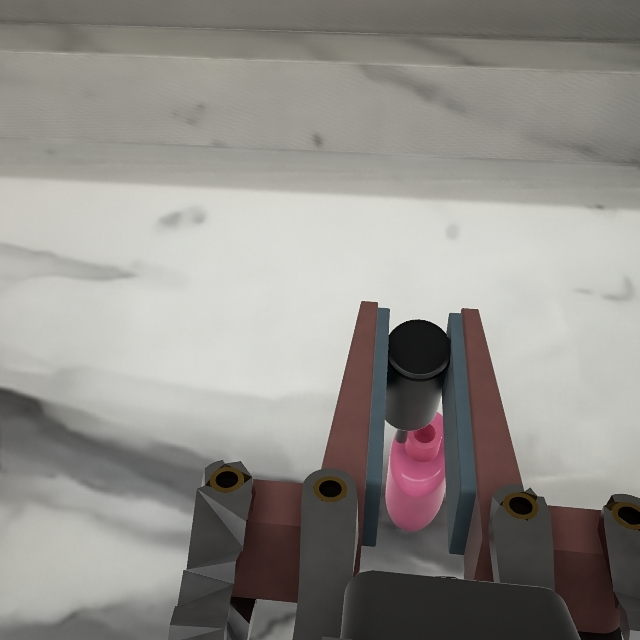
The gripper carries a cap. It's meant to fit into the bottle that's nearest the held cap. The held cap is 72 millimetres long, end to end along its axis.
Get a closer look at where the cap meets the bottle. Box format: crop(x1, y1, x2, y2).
crop(350, 370, 470, 490)
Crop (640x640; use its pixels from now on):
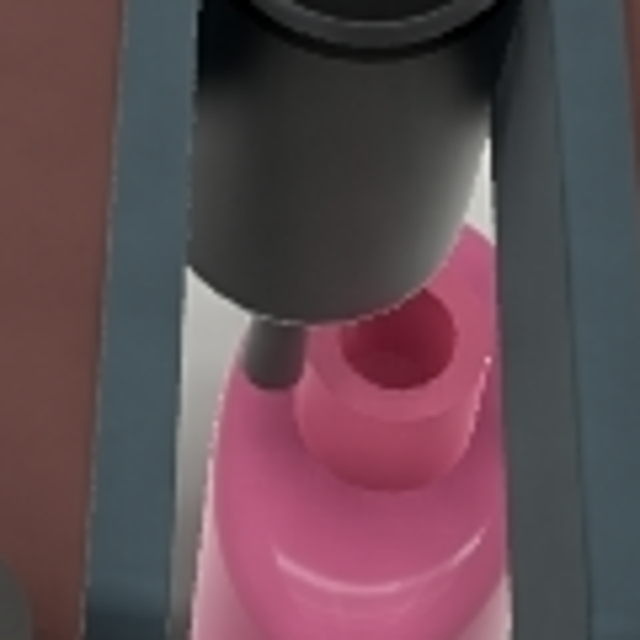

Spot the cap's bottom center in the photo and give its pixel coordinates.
(273, 360)

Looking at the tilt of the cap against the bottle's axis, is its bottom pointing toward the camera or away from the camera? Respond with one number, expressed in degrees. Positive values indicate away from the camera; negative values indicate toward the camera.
7

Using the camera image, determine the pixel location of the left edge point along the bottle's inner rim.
(337, 325)

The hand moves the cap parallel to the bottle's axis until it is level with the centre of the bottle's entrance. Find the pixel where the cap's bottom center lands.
(272, 366)

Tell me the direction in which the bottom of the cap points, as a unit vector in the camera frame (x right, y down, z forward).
[0.04, 0.43, 0.90]

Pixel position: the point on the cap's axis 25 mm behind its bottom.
(299, 226)

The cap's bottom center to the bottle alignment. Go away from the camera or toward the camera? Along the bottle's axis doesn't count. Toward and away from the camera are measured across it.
Away

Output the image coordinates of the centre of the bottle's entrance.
(397, 335)

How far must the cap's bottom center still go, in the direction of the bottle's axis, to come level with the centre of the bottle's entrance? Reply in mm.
1.0 mm

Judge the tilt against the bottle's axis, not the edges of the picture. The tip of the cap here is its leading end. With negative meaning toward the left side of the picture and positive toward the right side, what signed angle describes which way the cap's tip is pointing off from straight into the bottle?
-2°

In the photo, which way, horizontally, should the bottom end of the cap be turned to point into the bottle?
Right
